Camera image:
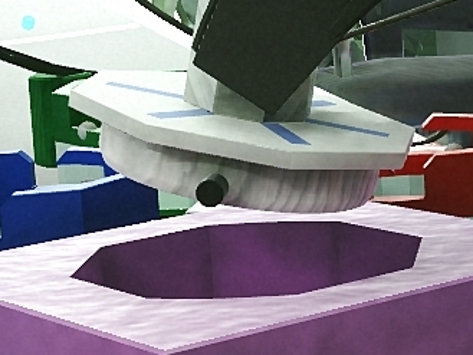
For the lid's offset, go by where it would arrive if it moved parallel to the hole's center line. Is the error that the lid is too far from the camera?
Yes
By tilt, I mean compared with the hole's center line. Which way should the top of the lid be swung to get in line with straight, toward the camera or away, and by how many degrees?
Away from the camera, 3°
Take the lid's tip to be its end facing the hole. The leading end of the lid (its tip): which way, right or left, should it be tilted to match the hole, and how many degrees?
Right, 13°
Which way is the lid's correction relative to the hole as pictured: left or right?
Right
